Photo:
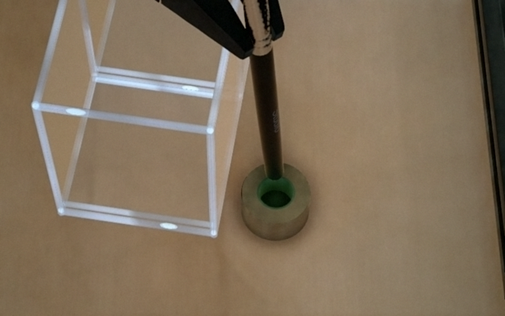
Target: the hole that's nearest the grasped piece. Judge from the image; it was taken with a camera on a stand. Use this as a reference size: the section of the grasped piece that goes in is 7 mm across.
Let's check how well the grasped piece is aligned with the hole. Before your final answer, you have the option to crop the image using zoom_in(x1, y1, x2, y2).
zoom_in(210, 110, 330, 230)
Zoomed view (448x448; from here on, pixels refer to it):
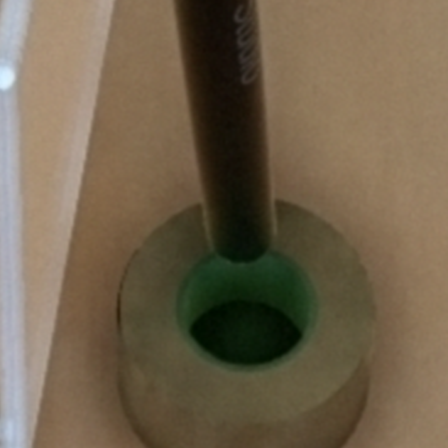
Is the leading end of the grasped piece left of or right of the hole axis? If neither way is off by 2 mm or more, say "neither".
neither
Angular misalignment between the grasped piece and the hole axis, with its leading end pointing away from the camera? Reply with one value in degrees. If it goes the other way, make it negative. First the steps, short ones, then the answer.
Leading end at (242, 241)
30 mm back along its center line: (223, 83)
If it were straight, that would be at (249, 90)
The difference has a component of 5.7 px away from the camera
At about 9.56 px/mm, that's 5.7 / 9.56 = 0.6 mm
Its rear end leans asin(0.6 / 30) = 1° that way, so its leading end points towards the camera
Answer: -1
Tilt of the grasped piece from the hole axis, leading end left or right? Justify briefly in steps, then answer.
Leading end at (242, 241)
30 mm back along its center line: (223, 83)
If it were straight, that would be at (249, 90)
The difference has a component of 26.6 px left
At about 10.88 px/mm, that's 26.6 / 10.88 = 2.4 mm
Its rear end leans asin(2.4 / 30) = 5° that way, so its leading end points right
Answer: Right
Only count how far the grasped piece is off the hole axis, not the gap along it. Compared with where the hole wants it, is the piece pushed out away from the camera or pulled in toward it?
Pushed out
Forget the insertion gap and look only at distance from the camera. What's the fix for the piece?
Move it toward the camera.
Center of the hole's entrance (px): (246, 308)
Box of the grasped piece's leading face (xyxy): [208, 211, 276, 271]
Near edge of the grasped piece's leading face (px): (240, 271)
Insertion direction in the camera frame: [-0.01, 0.47, 0.88]
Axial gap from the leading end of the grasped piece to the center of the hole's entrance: 1.7 mm
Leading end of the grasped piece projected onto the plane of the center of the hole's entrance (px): (242, 249)
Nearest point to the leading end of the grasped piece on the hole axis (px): (247, 300)
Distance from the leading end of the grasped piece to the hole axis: 6.4 mm
